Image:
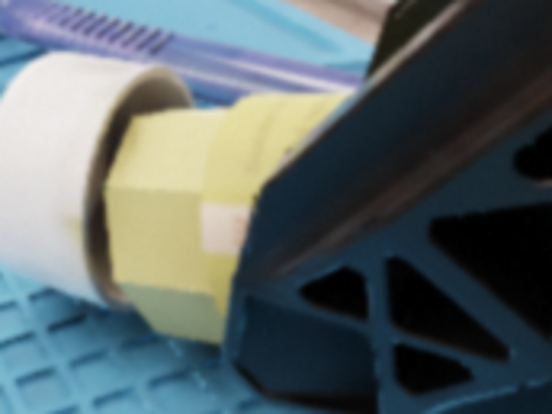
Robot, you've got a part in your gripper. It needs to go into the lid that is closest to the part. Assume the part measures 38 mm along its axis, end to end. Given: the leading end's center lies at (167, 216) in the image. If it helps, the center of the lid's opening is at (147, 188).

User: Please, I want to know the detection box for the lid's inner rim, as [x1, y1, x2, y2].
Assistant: [87, 76, 198, 302]
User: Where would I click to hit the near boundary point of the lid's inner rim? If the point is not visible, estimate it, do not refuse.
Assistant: (92, 172)
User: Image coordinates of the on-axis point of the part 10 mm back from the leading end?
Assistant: (236, 221)
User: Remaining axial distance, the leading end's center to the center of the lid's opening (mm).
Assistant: 3 mm
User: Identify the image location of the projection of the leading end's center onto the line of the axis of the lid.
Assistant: (170, 194)
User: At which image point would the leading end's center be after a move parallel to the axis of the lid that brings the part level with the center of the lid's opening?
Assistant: (144, 209)
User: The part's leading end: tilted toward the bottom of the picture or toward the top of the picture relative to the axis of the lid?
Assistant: down
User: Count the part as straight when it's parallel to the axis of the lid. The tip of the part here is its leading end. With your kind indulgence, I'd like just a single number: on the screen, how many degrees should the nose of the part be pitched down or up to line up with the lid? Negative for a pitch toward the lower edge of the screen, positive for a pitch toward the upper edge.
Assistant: +10°
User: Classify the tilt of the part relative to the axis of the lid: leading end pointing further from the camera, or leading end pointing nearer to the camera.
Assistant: further
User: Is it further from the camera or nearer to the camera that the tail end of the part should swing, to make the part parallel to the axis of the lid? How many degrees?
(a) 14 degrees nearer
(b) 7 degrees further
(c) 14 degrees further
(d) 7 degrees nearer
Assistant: b
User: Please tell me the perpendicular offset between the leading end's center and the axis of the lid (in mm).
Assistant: 3 mm
